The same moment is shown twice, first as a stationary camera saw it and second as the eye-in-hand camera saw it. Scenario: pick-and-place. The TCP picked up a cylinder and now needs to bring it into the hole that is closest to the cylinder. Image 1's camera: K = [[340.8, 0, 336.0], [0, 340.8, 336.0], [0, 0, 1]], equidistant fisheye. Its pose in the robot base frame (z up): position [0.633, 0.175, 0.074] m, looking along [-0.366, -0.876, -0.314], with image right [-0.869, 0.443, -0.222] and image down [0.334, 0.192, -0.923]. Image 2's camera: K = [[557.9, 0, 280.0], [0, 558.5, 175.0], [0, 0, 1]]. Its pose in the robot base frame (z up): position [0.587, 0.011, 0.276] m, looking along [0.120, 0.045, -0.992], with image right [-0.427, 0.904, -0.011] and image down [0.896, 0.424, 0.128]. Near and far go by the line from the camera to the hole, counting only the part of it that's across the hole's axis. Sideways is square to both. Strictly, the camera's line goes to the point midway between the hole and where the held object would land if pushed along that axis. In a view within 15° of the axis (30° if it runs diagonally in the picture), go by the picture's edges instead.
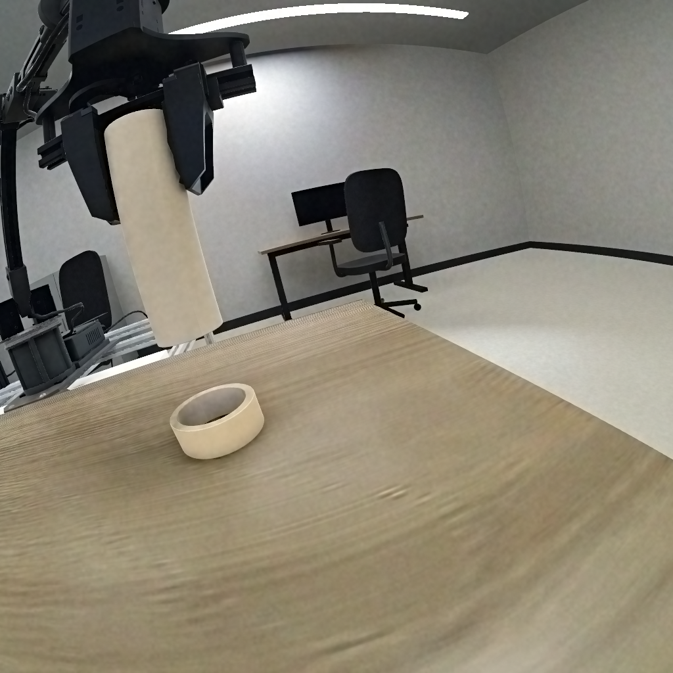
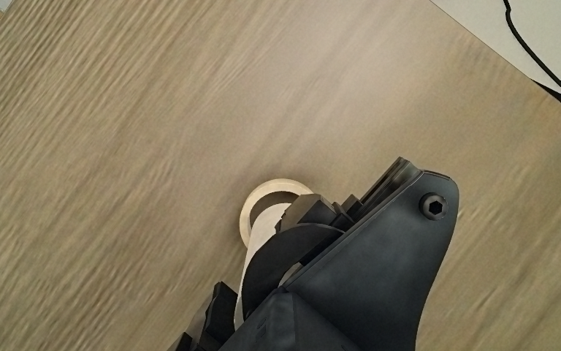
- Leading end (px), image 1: [190, 333]
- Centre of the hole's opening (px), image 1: [210, 404]
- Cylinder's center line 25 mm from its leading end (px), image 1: [171, 274]
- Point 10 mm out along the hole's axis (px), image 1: [202, 384]
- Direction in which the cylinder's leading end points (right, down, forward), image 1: [0.22, 0.92, 0.33]
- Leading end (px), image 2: [285, 237]
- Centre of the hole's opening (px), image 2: [281, 224]
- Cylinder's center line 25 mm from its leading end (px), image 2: [286, 253]
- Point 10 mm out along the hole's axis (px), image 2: [281, 229]
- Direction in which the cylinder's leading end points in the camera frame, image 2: [0.00, -0.13, 0.99]
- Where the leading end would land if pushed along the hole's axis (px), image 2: [285, 220]
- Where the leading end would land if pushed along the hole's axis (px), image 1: [216, 403]

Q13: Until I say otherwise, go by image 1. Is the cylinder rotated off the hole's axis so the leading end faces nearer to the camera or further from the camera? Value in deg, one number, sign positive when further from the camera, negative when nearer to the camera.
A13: 1

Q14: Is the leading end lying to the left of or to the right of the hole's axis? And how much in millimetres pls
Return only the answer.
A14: 2.7 mm right

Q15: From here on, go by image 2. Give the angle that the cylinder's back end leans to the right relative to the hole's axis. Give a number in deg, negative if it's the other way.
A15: 1

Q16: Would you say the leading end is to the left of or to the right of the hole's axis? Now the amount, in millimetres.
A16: 1.9 mm right
